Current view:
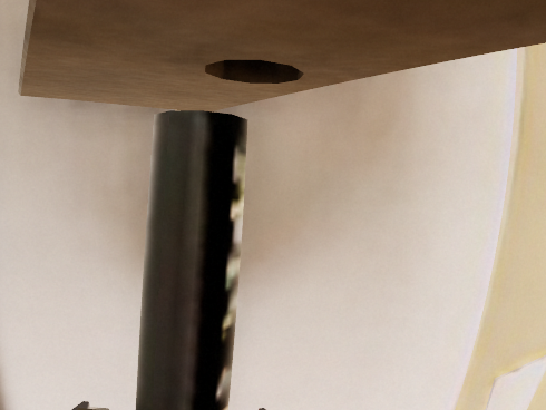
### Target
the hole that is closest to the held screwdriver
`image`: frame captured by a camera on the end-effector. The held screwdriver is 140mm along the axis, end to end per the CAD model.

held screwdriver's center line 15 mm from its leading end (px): (193, 264)
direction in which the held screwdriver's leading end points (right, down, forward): [0.06, -1.00, -0.02]
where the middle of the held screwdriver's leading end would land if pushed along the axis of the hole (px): (205, 69)
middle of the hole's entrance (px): (254, 72)
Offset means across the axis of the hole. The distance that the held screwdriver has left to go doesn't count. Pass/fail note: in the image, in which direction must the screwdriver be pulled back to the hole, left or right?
Right
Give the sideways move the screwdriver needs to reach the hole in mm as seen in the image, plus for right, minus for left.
+5.0 mm
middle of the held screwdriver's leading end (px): (202, 116)
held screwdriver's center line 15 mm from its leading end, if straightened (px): (192, 265)
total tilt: 1°
